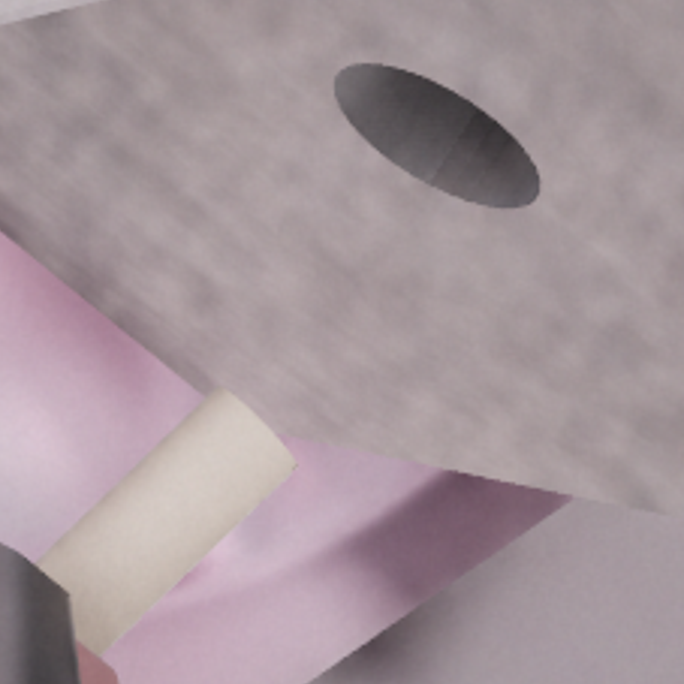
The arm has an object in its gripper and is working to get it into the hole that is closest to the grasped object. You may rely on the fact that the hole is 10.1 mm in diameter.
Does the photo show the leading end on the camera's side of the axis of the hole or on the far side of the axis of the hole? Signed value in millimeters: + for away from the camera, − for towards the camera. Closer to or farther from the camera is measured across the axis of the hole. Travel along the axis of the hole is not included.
-1

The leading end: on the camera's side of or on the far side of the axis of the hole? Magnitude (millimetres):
1 mm to the camera's side

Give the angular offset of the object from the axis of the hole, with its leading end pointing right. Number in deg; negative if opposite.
13

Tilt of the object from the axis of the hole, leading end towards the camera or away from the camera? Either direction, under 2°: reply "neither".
towards

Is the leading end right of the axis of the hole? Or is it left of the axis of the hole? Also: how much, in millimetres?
0 mm

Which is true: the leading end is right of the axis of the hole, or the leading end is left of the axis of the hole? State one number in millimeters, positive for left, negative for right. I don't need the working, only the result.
0

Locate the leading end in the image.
[257, 426]

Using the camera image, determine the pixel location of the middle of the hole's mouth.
[434, 138]

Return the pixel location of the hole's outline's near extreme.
[461, 96]

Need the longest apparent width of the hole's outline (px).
235

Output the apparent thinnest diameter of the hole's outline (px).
93

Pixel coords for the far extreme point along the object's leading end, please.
[254, 433]

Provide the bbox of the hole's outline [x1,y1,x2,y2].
[333, 63, 540, 208]

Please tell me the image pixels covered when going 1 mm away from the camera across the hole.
9.2

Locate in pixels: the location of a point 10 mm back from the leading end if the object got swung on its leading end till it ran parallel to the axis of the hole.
[128, 624]

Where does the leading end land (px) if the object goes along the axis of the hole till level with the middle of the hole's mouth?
[447, 135]

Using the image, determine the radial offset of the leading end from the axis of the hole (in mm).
1
